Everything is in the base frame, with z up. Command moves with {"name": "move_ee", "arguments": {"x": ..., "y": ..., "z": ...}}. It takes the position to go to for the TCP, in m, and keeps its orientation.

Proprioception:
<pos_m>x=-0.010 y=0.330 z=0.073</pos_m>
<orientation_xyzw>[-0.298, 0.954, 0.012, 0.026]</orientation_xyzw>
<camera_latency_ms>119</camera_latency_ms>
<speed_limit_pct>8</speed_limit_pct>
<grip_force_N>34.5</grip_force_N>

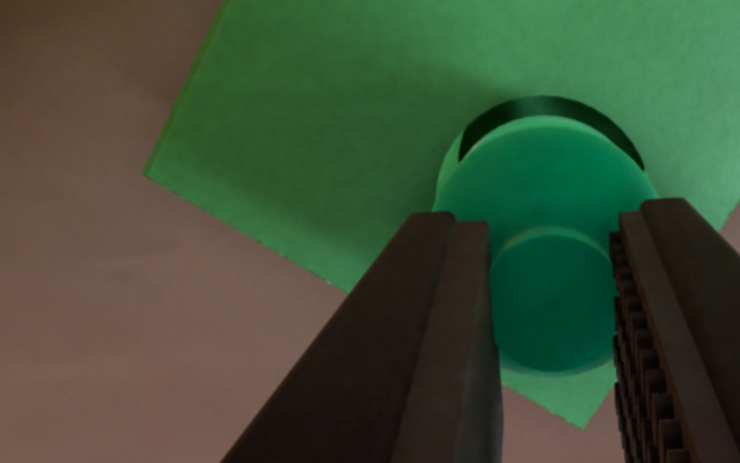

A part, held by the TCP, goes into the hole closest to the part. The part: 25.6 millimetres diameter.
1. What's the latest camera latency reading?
119 ms
